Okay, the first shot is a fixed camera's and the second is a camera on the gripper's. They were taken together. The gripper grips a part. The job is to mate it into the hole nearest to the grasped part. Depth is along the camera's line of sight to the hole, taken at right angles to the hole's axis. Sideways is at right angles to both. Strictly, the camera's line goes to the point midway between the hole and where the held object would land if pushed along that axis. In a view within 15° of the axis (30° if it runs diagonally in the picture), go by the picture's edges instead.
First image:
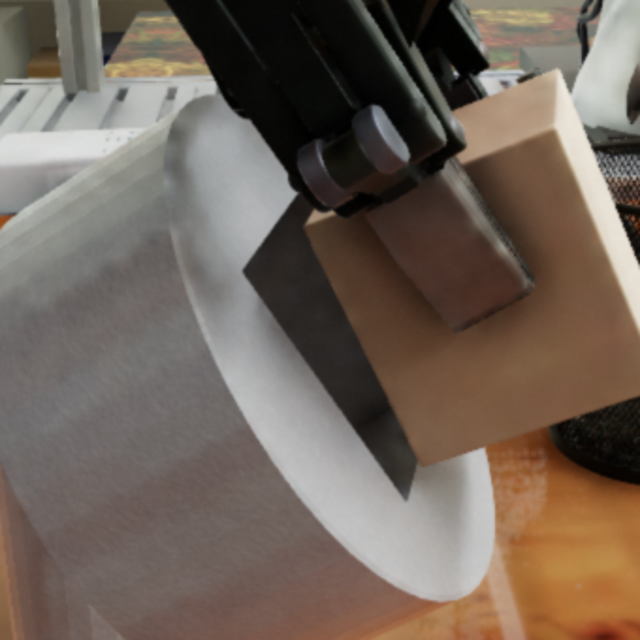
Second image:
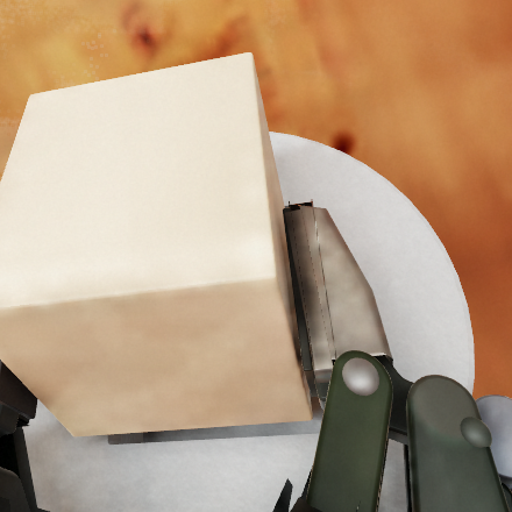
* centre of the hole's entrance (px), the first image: x=351, y=334
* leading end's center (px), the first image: x=382, y=301
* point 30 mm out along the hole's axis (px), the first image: x=454, y=277
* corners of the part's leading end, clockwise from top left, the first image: x=347, y=152, x=445, y=360, x=421, y=469, x=301, y=227
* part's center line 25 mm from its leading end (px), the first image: x=476, y=266
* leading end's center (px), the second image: x=190, y=309
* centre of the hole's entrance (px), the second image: x=214, y=313
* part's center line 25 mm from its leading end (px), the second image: x=166, y=256
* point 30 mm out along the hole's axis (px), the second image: x=191, y=268
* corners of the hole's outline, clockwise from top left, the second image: x=121, y=226, x=305, y=203, x=341, y=432, x=107, y=445
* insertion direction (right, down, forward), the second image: [0.24, 0.60, 0.76]
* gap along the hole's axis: 0.97 cm
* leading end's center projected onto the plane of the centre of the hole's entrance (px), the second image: x=197, y=322
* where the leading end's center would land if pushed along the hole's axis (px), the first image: x=349, y=319
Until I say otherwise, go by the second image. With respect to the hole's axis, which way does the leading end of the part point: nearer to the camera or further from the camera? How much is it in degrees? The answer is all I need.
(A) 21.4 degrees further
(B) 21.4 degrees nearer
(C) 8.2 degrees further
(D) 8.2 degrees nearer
D
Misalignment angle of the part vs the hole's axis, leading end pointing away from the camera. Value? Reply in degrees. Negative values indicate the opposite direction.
-8.2
